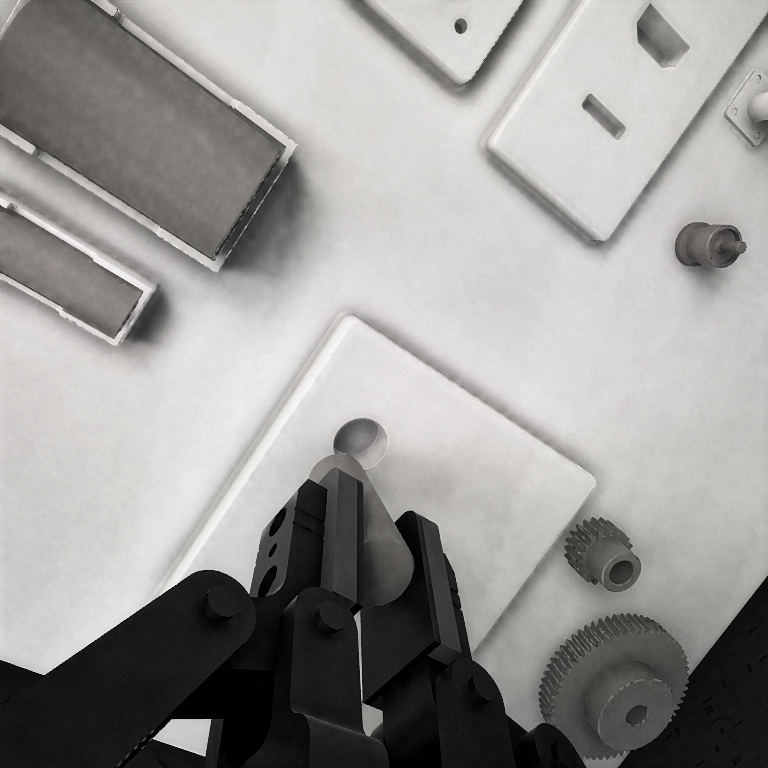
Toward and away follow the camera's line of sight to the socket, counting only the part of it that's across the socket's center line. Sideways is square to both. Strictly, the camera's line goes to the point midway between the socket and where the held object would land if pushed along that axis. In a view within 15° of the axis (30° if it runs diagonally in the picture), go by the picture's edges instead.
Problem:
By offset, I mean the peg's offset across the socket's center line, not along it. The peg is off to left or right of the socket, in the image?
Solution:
Left
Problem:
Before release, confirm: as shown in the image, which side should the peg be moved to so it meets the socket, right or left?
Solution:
Right
